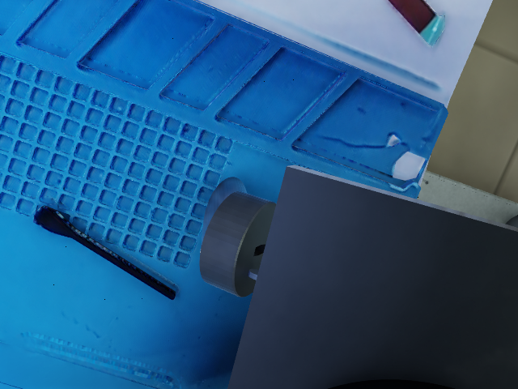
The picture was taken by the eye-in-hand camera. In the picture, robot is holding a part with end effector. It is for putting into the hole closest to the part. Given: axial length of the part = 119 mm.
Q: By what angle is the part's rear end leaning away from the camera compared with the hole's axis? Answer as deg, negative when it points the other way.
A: +1

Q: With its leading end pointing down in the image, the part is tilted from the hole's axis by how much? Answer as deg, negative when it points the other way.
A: +1

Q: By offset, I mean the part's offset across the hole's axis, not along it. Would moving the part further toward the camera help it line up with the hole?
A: No

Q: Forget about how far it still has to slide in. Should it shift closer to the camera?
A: No
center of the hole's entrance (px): (259, 250)
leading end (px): (249, 271)
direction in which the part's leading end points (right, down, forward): [-0.89, -0.28, 0.37]
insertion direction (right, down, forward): [-0.88, -0.29, 0.39]

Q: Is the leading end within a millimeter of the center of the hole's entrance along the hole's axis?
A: yes
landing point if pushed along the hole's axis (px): (248, 271)
